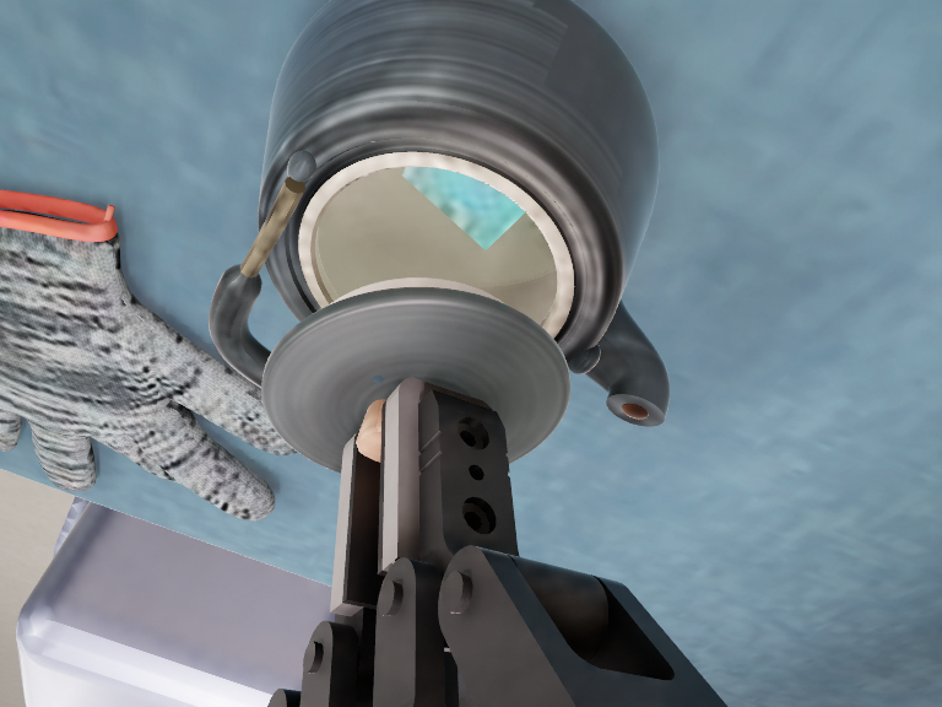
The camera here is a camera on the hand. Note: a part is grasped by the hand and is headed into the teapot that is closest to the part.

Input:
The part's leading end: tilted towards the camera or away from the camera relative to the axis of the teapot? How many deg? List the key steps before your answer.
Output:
Leading end at [417, 358]
10 mm back along its center line: [418, 396]
If it were straight, that would be at [406, 393]
The difference has a component of 0.4 px away from the camera
At about 3.18 px/mm, that's 0.4 / 3.18 = 0.1 mm
Its back end leans asin(0.1 / 10) = 1° that way, so its leading end points towards the camera
So: towards, 1°
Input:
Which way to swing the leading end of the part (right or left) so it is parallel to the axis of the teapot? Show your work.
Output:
Leading end at [417, 358]
10 mm back along its center line: [418, 396]
If it were straight, that would be at [406, 393]
The difference has a component of 12.4 px right
At about 4.95 px/mm, that's 12.4 / 4.95 = 2.5 mm
Its back end leans asin(2.5 / 10) = 14° that way, so its leading end points left
So: right
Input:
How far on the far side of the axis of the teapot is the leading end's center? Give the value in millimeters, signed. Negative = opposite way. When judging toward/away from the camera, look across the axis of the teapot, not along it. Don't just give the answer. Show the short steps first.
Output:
Leading end at [417, 358], teapot at [433, 278]
Gap along the axis ≈ 12.8 mm
Pushed straight in, it lands at [431, 318]
Its miss has a component of 38.2 px away from the camera
Scale that way ≈ 3.38 px/mm
Offset = 38.2 / 3.38 = 11.3 mm
So: 11.3
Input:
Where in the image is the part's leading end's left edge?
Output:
[302, 343]
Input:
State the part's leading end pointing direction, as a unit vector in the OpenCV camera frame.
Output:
[-0.06, -0.76, 0.65]
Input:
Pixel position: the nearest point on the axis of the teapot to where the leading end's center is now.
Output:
[419, 318]
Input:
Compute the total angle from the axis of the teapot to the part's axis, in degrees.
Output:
15°
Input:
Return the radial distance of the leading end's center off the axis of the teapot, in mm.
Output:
11.5 mm
